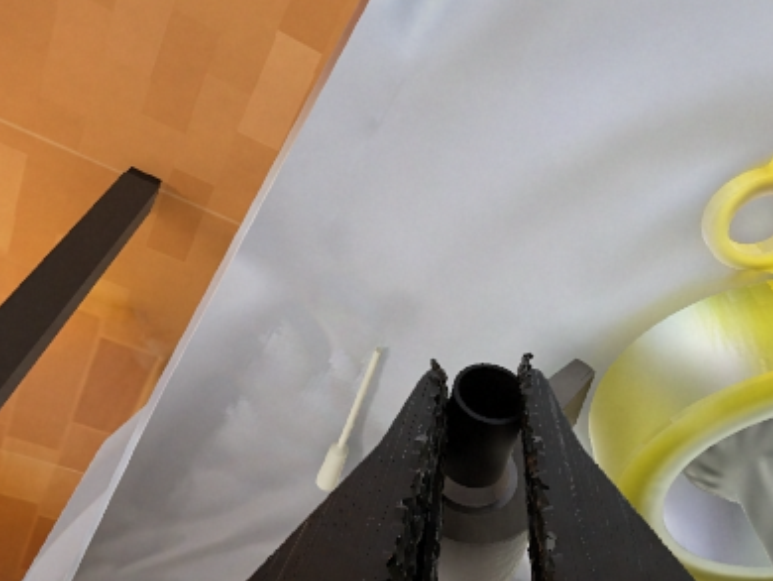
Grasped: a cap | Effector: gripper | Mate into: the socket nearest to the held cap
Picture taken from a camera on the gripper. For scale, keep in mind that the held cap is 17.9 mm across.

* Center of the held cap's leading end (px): [470, 459]
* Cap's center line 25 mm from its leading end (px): [491, 392]
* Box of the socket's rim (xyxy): [431, 437, 509, 506]
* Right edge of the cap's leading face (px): [505, 469]
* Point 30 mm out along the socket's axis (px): [491, 388]
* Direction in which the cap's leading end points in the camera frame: [-0.18, 0.81, 0.56]
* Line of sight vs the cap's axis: 38°
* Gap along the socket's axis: 1.8 mm
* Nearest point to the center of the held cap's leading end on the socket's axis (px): [471, 465]
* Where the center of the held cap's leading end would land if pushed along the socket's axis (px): [469, 463]

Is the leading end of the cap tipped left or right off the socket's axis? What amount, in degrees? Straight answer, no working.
Left, 2°

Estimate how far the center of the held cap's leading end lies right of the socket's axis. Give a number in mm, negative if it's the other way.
-0.7

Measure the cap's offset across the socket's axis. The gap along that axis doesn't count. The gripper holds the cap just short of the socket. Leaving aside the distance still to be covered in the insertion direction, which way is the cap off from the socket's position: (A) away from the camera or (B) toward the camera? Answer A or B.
A

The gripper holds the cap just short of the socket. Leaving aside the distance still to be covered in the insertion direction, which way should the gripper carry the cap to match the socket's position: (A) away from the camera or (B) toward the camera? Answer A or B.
B
